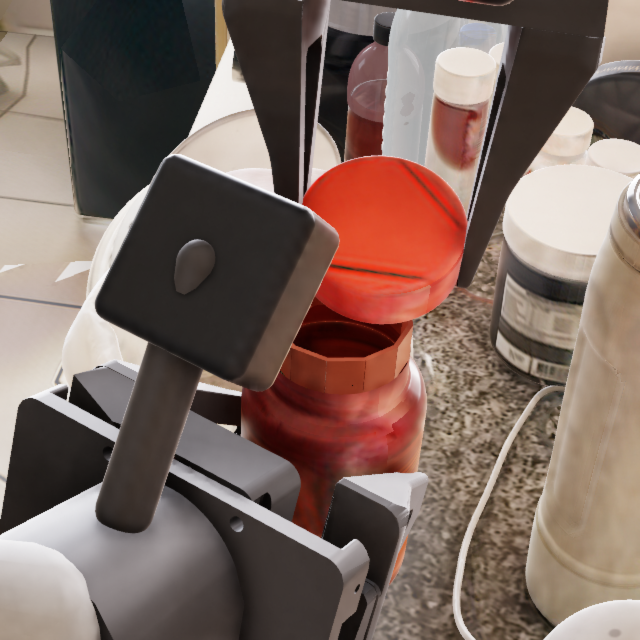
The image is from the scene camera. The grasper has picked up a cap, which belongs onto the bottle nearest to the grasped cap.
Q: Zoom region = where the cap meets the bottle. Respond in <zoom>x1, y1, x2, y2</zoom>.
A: <zoom>200, 60, 580, 440</zoom>
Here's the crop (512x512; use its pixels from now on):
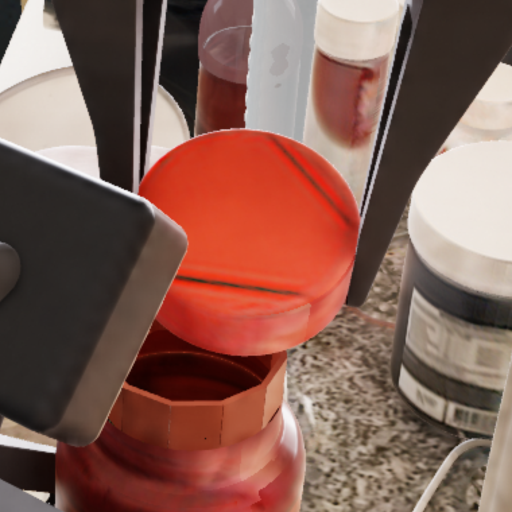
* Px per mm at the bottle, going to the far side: 3.1
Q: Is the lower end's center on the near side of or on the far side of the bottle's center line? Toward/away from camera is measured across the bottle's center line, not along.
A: Far side
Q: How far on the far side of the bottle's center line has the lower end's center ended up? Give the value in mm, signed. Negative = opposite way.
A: 10.6
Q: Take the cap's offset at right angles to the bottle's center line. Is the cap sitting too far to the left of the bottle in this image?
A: No
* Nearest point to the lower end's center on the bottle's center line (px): [193, 290]
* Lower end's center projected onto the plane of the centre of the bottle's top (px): [237, 311]
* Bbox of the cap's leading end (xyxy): [130, 172, 352, 358]
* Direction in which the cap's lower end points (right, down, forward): [-0.02, 0.52, 0.86]
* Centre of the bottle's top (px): [189, 340]
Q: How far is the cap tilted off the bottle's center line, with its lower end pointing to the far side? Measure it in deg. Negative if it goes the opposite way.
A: 17.9
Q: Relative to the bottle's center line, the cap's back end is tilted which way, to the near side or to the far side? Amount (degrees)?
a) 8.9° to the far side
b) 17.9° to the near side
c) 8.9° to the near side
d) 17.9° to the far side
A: b
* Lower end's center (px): [241, 262]
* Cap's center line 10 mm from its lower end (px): [244, 235]
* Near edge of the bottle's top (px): [183, 405]
